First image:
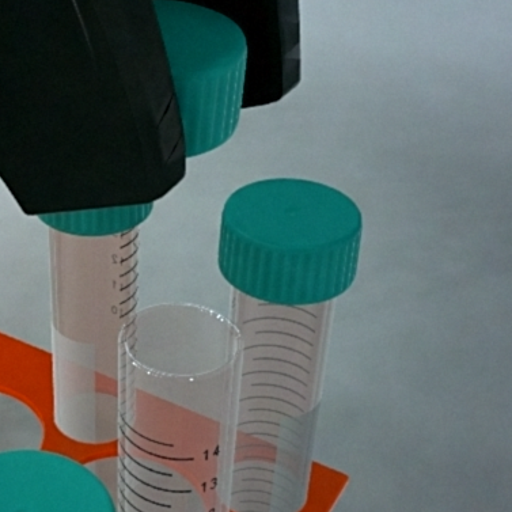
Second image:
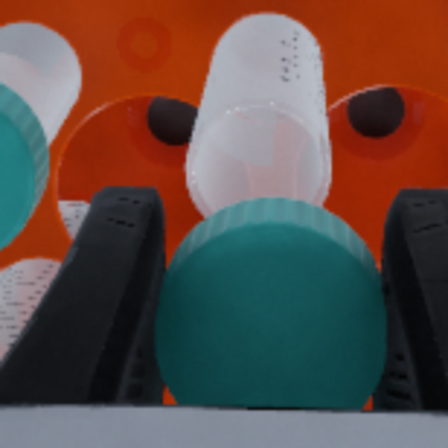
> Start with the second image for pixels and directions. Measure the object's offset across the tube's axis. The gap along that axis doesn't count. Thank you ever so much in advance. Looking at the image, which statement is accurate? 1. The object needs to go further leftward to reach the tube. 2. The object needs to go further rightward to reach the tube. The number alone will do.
1

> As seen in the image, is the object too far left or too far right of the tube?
Too far right

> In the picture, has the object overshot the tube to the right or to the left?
It has overshot to the right.

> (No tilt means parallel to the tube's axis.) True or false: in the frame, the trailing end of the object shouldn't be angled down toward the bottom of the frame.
False

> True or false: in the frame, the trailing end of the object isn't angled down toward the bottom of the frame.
True

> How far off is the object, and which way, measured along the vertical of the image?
4.9 mm toward the bottom

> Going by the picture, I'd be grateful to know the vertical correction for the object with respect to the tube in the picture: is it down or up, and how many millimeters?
Up, 4.9 mm

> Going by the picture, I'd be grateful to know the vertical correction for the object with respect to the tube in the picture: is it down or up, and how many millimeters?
Up, 4.9 mm
